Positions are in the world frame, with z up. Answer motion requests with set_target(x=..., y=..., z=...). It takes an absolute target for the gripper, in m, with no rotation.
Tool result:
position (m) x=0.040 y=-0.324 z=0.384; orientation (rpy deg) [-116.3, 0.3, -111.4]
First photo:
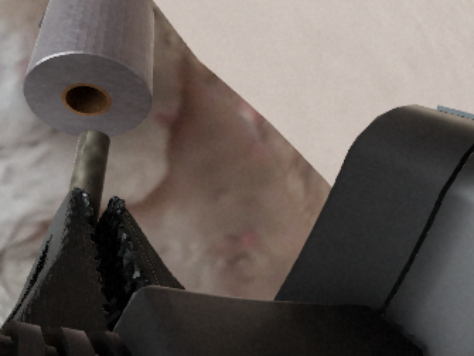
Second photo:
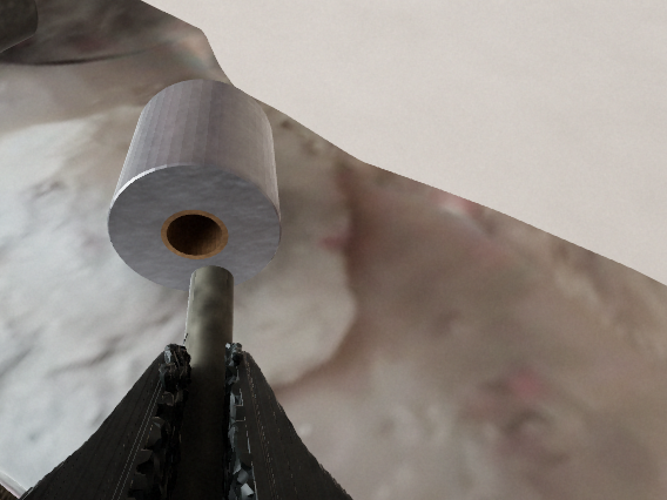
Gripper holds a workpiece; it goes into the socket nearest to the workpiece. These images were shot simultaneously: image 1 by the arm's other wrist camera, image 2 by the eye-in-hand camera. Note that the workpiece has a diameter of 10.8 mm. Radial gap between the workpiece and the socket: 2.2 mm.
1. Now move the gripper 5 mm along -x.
set_target(x=0.035, y=-0.324, z=0.384)
